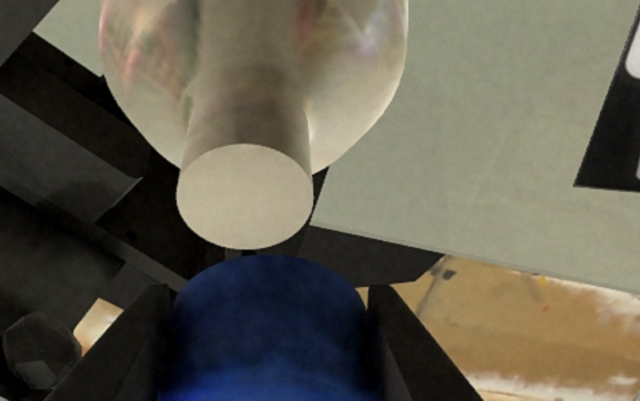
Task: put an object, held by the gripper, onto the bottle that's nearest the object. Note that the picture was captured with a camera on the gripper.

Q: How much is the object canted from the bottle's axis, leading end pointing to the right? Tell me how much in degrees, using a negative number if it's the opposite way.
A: -0.1

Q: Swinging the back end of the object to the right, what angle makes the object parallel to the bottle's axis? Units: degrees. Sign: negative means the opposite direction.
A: -0.1
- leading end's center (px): (269, 323)
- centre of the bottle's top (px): (244, 199)
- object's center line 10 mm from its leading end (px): (268, 392)
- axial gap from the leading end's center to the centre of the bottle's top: 24.6 mm
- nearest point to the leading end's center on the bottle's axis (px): (237, 322)
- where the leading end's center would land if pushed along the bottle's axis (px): (270, 199)
